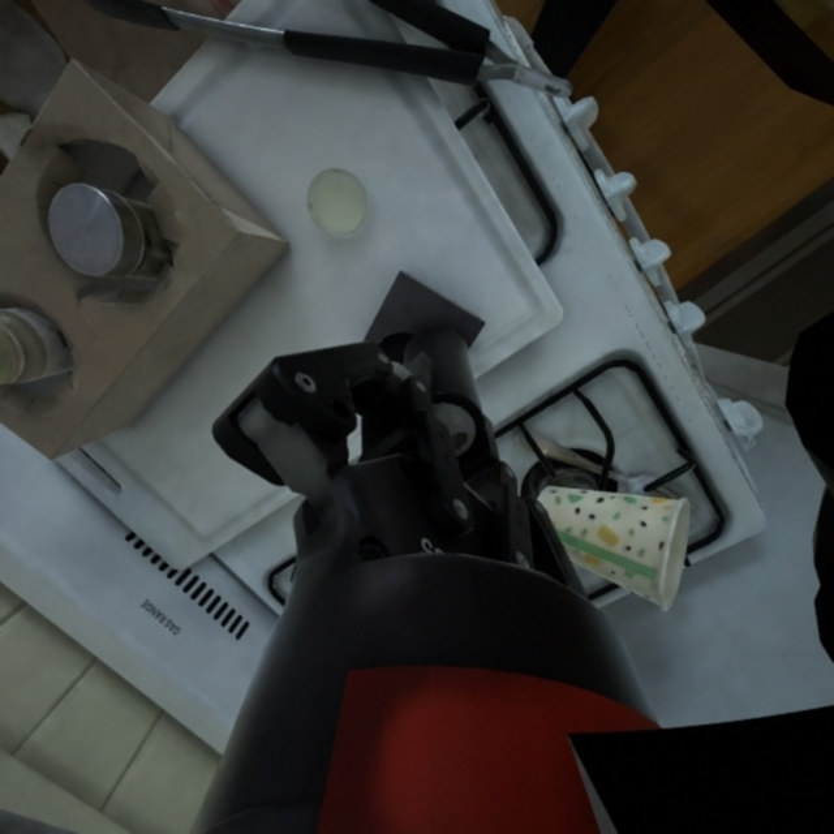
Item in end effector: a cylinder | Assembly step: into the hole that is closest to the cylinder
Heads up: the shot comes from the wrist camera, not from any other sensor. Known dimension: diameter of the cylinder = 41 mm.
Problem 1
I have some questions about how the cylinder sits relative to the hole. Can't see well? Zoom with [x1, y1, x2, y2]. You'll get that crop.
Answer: [330, 220, 590, 480]
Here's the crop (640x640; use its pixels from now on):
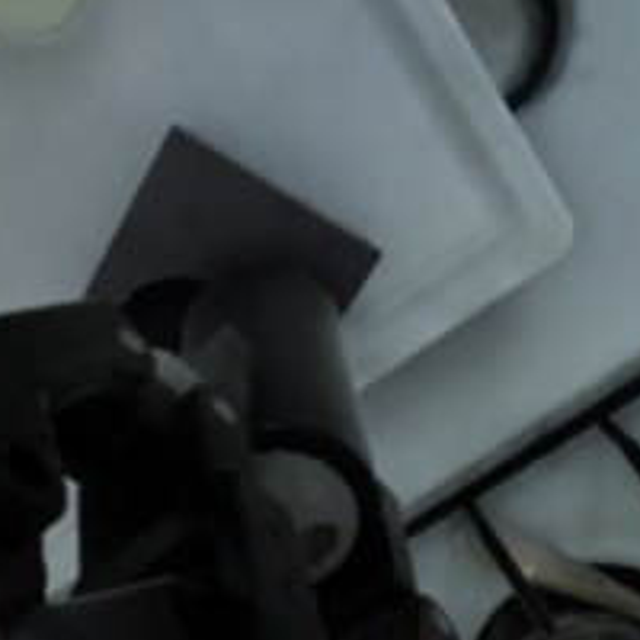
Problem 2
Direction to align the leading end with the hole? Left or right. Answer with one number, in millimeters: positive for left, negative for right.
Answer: 21.8
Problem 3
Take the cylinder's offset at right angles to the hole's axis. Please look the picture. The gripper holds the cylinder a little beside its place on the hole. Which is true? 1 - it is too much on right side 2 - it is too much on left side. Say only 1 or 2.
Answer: 1
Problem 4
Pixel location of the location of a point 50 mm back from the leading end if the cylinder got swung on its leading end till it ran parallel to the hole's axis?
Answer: (260, 387)
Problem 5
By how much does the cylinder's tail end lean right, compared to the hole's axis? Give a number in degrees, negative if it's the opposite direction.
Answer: 1
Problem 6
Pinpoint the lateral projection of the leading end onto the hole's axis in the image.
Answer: (178, 367)
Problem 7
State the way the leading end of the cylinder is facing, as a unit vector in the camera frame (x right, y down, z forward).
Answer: [0.03, -0.48, 0.88]
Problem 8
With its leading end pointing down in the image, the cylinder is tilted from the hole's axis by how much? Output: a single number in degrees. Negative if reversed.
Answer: -9
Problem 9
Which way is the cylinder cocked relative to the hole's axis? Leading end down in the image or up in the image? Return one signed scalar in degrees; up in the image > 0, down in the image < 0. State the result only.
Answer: 9
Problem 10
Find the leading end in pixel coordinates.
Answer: (262, 340)
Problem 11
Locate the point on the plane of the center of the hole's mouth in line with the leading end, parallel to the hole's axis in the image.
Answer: (262, 334)
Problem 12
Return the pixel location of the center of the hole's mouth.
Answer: (180, 361)
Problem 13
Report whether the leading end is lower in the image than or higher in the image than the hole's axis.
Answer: Higher
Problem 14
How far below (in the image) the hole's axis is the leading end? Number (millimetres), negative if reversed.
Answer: -7.3
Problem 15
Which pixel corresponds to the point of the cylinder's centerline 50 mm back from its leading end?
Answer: (265, 422)
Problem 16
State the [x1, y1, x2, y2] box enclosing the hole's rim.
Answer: [98, 277, 263, 440]
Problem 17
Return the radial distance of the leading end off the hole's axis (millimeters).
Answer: 23.0 mm
